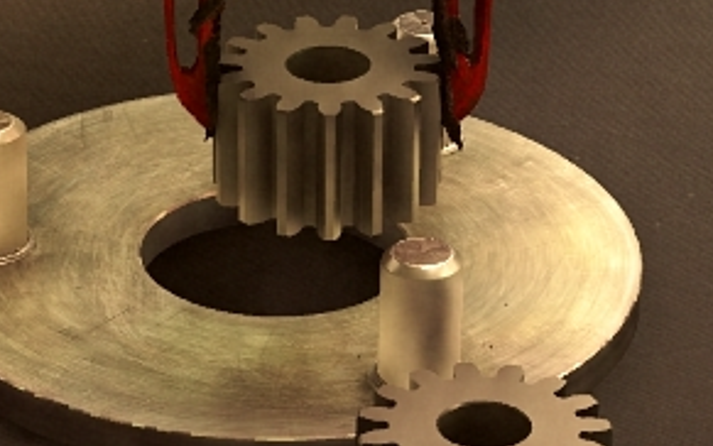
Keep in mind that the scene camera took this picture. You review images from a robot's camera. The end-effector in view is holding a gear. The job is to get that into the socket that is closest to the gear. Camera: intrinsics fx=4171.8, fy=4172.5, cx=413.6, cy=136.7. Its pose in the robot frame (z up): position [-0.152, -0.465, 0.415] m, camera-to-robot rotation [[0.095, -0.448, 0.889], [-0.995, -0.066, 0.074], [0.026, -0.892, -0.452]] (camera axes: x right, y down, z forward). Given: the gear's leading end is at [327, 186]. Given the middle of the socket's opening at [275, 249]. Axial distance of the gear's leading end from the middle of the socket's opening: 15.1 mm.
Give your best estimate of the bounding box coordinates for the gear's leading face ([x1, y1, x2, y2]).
[213, 135, 440, 240]

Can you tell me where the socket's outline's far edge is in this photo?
[277, 186]

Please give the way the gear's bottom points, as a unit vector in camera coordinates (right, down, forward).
[-0.01, 0.89, 0.45]

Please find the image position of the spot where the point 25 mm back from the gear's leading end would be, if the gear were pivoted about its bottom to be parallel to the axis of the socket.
[329, 65]

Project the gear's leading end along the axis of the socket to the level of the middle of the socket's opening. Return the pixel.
[326, 258]

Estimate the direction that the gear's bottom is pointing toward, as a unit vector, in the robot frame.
[0.00, -0.01, -1.00]

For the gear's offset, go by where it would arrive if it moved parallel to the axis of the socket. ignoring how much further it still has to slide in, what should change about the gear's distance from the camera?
make it farther

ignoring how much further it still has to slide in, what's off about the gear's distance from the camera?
it's too close

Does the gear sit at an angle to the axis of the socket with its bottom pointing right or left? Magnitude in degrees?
Right, 1 degree

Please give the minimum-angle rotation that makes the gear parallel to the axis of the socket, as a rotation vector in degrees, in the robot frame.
[1, 0, 0]

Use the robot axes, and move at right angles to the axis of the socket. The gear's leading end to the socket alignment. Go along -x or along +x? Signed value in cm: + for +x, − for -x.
0.2

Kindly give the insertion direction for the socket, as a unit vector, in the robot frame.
[0.00, 0.00, -1.00]

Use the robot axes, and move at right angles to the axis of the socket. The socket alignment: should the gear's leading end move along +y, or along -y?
+y
